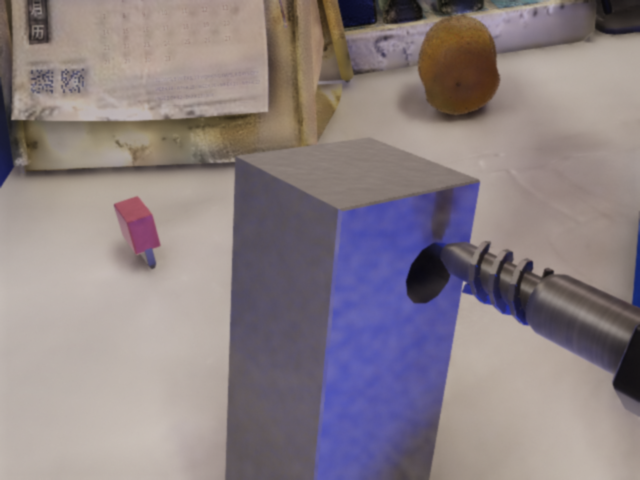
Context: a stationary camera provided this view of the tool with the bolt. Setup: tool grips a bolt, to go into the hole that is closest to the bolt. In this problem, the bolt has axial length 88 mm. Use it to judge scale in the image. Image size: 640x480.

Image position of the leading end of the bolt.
[446, 251]
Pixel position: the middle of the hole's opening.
[430, 273]
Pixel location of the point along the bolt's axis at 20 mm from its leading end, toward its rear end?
[519, 288]
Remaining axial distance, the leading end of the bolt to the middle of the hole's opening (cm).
0.31 cm
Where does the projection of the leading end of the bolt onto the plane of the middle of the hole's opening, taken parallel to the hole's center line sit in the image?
[435, 246]
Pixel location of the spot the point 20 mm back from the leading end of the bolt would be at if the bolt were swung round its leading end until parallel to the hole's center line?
[518, 287]
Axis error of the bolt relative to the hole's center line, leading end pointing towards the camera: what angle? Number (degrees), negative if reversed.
2
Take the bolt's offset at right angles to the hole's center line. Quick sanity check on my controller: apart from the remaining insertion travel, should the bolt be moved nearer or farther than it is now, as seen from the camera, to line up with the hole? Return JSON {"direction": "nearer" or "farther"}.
{"direction": "farther"}
